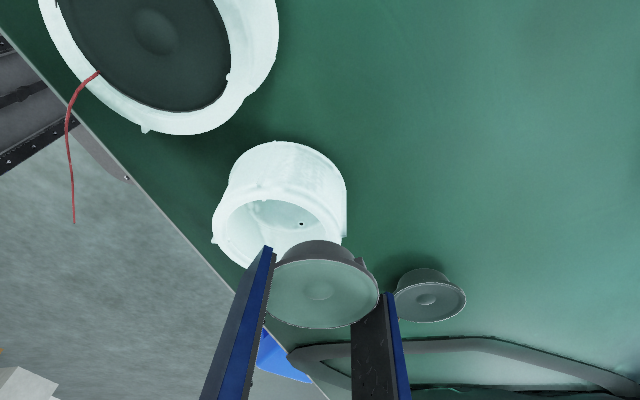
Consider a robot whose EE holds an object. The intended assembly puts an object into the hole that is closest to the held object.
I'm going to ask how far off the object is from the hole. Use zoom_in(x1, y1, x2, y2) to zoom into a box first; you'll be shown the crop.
zoom_in(160, 100, 440, 380)
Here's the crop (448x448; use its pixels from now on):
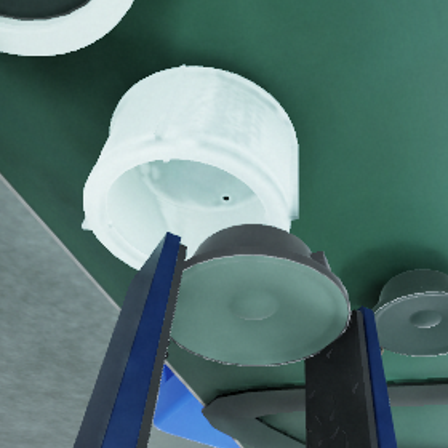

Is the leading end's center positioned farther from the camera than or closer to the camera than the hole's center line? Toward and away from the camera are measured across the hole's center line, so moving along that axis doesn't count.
Farther

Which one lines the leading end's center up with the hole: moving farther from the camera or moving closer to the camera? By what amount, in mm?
Closer, 2.0 mm

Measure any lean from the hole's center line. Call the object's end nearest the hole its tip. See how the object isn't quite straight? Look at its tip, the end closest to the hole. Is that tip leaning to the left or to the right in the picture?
Left

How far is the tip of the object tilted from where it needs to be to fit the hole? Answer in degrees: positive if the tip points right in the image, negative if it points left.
-2.4°

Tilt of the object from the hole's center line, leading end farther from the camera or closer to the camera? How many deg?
Farther, 1.1°
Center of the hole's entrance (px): [186, 223]
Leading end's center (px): [254, 259]
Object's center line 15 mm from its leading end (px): [252, 302]
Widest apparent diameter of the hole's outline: 166 px
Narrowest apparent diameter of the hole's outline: 111 px
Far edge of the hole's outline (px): [181, 273]
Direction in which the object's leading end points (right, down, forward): [0.02, -0.63, 0.78]
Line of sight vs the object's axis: 50.7°

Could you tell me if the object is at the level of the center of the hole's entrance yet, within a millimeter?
No
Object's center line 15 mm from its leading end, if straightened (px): [250, 303]
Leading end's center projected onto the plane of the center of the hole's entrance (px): [255, 238]
